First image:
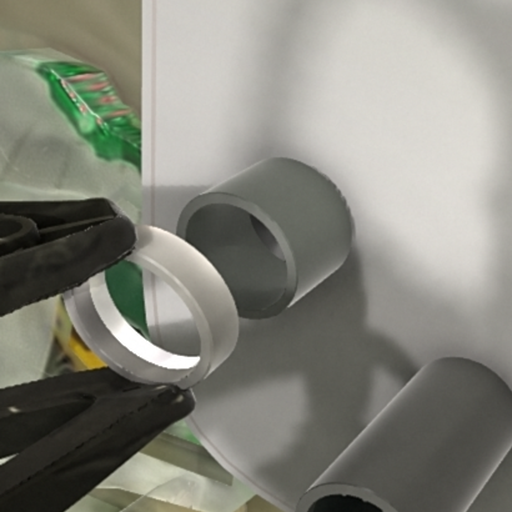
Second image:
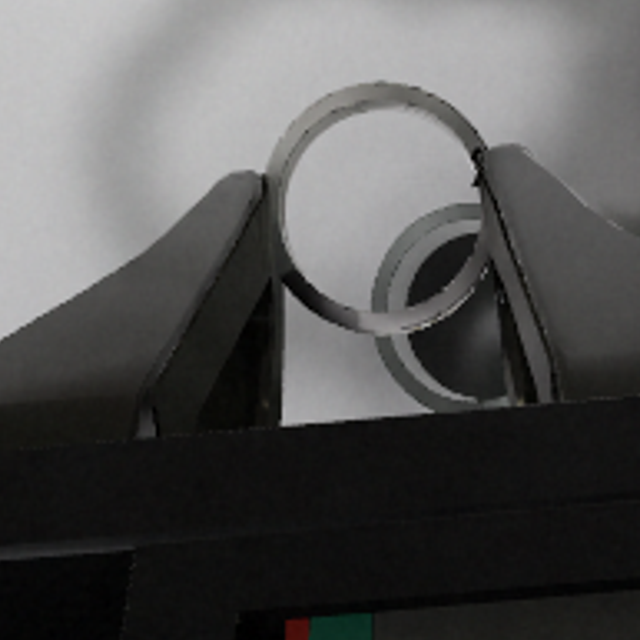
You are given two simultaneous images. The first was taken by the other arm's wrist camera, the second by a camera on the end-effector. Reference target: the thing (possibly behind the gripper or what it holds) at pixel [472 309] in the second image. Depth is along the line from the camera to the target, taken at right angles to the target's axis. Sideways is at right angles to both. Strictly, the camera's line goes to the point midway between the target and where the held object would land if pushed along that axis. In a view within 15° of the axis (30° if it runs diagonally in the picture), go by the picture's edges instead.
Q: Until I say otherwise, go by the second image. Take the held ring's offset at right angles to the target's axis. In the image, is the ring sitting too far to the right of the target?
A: No
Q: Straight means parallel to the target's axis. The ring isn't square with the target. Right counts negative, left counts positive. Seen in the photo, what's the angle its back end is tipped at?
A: -4°
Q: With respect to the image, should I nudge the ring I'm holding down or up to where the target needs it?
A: down
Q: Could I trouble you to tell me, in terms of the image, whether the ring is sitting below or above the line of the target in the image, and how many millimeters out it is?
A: Above, 9 mm
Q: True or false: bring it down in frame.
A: True
